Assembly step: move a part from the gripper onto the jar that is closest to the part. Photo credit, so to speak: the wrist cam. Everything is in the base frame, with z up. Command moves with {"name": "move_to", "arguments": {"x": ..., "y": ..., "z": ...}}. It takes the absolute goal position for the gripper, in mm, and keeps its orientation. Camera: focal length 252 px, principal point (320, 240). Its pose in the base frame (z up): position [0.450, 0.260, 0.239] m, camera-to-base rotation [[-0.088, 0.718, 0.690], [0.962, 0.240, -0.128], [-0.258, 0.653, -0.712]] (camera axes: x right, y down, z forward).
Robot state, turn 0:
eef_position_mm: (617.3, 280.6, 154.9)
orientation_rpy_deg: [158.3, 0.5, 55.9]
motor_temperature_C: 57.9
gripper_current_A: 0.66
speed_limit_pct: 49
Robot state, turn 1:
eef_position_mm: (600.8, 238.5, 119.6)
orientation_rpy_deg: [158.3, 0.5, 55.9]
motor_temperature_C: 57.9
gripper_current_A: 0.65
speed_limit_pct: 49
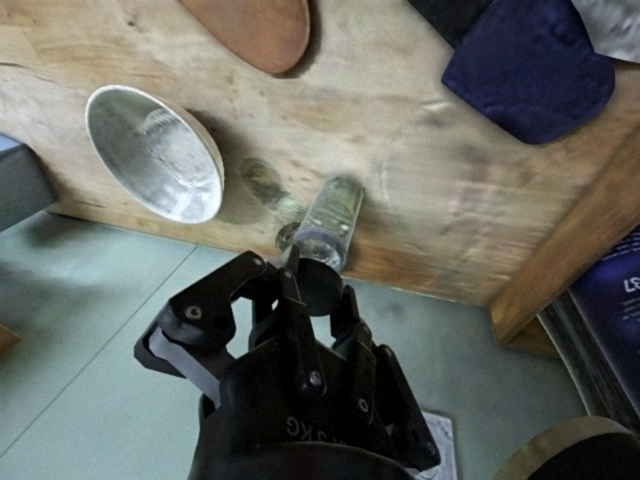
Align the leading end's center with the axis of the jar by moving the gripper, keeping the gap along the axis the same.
{"name": "move_to", "arguments": {"x": 596.8, "y": 236.4, "z": 119.6}}
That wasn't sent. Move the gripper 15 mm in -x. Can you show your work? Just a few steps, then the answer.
Now at (600.8, 238.5, 119.6)
Move by (-15.0, 0.0, 0.0)
x: 600.8 - 15.0 = 585.8
y: 238.5 + 0.0 = 238.5
z: 119.6 + 0.0 = 119.6
Answer: {"name": "move_to", "arguments": {"x": 585.8, "y": 238.5, "z": 119.6}}
